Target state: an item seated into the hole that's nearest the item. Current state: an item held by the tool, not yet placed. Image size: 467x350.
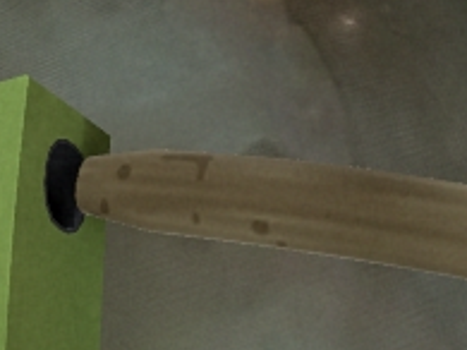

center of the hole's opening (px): (67, 185)
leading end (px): (89, 185)
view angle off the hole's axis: 57.9°
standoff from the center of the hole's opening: 3.7 mm
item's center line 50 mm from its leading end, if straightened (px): (275, 167)
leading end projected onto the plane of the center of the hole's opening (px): (77, 187)
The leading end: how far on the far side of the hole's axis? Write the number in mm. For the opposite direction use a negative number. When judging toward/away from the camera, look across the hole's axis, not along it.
5.2
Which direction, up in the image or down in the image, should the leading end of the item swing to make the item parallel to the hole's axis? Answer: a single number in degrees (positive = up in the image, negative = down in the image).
-8.6
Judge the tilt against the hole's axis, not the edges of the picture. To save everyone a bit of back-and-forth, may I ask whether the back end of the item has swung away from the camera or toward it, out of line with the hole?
Toward
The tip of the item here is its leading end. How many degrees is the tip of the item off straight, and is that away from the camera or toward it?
3.1°, away from the camera
